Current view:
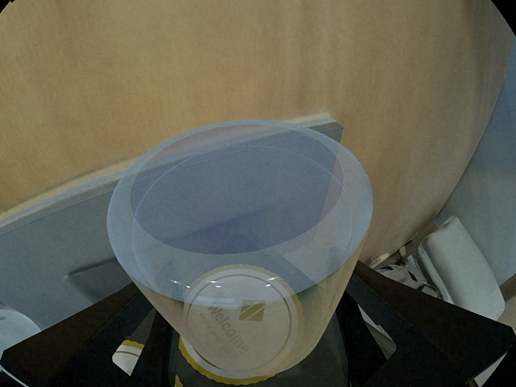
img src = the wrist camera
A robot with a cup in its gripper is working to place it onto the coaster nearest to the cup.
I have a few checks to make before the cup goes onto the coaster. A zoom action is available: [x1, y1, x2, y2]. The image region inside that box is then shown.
[90, 67, 410, 387]
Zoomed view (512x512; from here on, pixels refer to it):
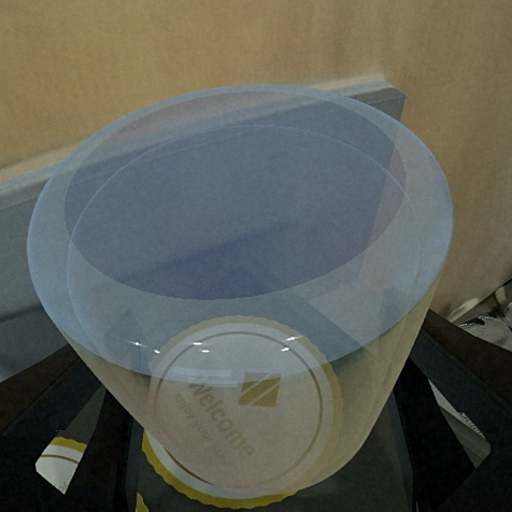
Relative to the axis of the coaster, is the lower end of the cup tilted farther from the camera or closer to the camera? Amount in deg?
5° closer
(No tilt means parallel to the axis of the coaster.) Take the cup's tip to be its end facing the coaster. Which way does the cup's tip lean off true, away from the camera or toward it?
Toward
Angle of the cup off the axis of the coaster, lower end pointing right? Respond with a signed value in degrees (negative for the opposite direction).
1
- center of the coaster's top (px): [236, 405]
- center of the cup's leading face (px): [263, 382]
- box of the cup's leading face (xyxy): [152, 293, 379, 494]
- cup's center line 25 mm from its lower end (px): [257, 344]
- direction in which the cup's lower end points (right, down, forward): [0.05, 0.77, 0.63]
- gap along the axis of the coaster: 27 mm
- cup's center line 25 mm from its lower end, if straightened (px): [261, 352]
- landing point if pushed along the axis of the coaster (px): [265, 404]
